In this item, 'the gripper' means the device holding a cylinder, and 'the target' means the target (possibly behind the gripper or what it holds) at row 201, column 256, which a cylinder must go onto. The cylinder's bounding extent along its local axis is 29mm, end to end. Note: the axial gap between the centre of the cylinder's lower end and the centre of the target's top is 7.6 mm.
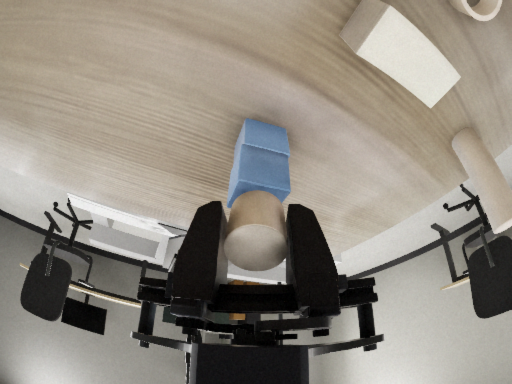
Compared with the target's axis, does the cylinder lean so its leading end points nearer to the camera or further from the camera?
further
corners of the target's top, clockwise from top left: (237, 181), (292, 192), (271, 216), (225, 208)
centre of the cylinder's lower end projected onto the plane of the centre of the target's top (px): (257, 201)
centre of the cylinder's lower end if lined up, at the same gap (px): (256, 212)
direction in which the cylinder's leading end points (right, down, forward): [0.03, -0.49, 0.87]

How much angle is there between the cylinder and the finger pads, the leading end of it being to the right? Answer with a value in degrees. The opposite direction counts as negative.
0.0

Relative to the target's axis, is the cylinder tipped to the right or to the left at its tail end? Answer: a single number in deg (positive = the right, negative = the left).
-1.1
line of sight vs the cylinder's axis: 34.4°
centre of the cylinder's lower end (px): (257, 213)
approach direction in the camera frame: [0.01, -0.82, 0.57]
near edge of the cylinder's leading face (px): (257, 189)
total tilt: 26.5°
